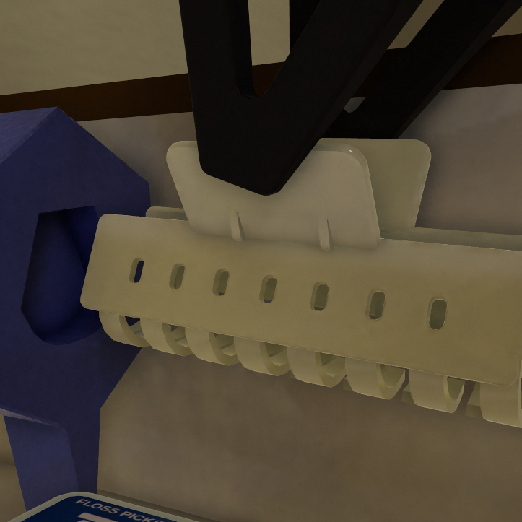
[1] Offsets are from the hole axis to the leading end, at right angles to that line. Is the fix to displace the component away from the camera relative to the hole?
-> No
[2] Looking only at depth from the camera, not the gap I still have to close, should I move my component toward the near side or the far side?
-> Toward the near side.
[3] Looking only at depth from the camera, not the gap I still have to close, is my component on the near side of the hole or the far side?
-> It's on the far side.
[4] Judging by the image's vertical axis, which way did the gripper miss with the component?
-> Up
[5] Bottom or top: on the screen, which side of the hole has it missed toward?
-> top
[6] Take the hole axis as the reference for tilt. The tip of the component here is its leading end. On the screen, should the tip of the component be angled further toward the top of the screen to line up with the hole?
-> No
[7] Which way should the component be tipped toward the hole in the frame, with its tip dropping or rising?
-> dropping
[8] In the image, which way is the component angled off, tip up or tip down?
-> Tip up
